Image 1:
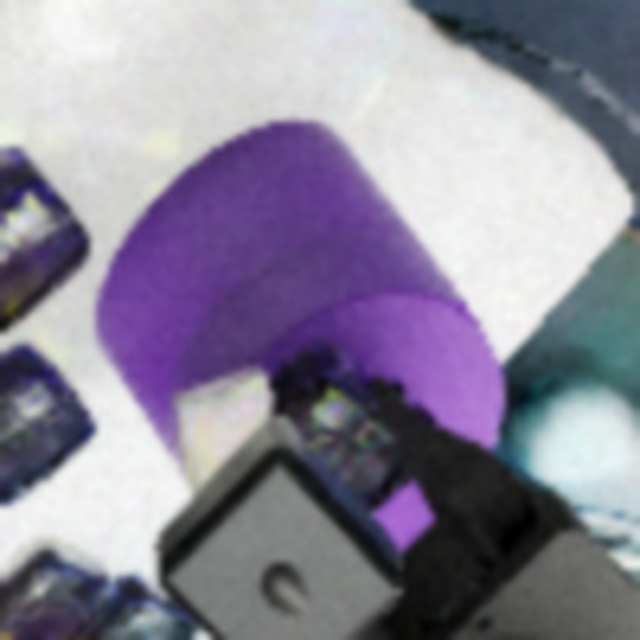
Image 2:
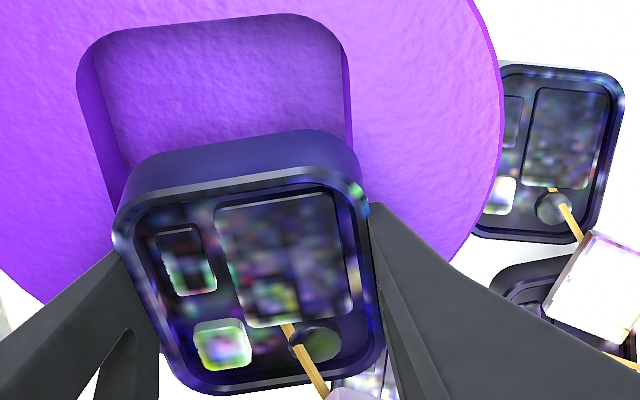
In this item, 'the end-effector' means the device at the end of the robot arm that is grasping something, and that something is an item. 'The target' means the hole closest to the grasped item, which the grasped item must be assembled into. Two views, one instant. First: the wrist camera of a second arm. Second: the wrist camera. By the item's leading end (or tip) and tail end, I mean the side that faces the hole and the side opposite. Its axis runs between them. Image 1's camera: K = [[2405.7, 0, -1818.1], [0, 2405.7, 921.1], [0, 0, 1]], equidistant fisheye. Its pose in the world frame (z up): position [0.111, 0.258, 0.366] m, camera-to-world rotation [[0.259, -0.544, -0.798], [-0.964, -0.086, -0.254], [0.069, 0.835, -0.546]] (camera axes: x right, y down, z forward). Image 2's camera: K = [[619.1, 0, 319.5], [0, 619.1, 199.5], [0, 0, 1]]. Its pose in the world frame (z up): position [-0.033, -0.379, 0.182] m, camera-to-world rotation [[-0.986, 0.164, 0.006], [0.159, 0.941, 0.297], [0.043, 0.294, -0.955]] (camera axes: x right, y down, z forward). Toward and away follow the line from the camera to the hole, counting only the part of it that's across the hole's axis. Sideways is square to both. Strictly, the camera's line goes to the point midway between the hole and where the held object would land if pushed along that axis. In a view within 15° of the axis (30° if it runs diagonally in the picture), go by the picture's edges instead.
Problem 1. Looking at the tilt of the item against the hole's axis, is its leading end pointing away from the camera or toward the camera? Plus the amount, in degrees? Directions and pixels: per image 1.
away, 2°
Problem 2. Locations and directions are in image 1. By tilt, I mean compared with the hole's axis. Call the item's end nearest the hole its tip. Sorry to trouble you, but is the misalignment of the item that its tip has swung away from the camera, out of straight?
Yes
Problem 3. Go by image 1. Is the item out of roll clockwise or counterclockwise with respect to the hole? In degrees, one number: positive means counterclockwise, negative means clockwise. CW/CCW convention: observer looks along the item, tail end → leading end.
4
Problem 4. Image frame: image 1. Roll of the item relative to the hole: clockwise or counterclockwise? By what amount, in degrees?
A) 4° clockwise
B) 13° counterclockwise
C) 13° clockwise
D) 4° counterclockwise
D
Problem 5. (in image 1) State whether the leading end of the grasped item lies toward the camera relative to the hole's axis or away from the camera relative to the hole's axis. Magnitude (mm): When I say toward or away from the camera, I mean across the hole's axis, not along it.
toward, 15.7 mm
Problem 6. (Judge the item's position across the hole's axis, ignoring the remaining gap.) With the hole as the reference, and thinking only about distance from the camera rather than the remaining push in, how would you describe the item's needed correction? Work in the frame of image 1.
Further from the camera
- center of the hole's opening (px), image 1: (354, 444)
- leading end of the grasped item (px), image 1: (318, 426)
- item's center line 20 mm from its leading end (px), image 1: (348, 478)
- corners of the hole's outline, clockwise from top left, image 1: (249, 448), (364, 341), (455, 441), (344, 541)
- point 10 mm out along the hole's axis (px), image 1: (369, 471)
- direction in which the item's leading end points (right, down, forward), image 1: [0.24, -0.75, 0.62]
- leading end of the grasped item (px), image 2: (262, 250)
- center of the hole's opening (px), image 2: (230, 169)
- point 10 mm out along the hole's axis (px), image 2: (228, 202)
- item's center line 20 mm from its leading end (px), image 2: (260, 333)
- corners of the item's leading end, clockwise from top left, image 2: (109, 157), (353, 116), (381, 324), (191, 353)
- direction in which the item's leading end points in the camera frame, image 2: [-0.07, -0.58, 0.81]
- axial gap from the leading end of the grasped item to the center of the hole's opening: 2.1 mm
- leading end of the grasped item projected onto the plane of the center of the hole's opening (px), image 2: (261, 243)
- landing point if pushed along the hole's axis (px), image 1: (315, 421)
